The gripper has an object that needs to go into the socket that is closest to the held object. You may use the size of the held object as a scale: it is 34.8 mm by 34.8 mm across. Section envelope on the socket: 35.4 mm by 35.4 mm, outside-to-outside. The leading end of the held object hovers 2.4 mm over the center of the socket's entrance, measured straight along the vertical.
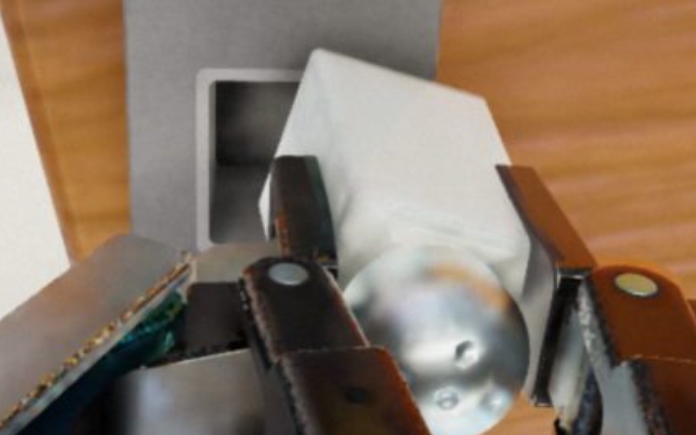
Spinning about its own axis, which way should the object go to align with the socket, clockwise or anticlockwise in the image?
It should go anticlockwise.

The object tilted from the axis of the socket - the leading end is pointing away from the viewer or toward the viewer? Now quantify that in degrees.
Away, 1°

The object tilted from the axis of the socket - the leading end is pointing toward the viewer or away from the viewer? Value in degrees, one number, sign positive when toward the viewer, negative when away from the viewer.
-1

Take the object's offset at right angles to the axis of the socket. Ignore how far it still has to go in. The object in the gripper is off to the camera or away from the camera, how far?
To the camera, 1.5 mm.

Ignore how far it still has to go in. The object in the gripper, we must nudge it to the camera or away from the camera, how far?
Away from the camera, 1.5 mm.

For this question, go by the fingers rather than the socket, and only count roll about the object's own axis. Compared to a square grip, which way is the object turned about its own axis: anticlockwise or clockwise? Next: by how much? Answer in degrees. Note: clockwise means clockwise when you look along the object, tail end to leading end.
Clockwise, 15°

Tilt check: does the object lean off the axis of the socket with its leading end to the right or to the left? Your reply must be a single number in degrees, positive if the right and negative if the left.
-1

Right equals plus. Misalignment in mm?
14.1 mm

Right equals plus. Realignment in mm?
-14.1 mm
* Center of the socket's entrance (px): (298, 166)
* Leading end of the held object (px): (369, 152)
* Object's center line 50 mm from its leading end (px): (409, 281)
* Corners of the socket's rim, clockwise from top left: (208, 80), (394, 83), (381, 246), (208, 243)
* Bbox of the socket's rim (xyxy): [208, 80, 394, 246]
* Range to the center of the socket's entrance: 20.5 cm
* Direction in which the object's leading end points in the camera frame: [-0.01, -0.39, 0.92]
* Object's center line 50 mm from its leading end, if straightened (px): (403, 285)
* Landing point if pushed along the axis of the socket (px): (367, 147)
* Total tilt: 1°
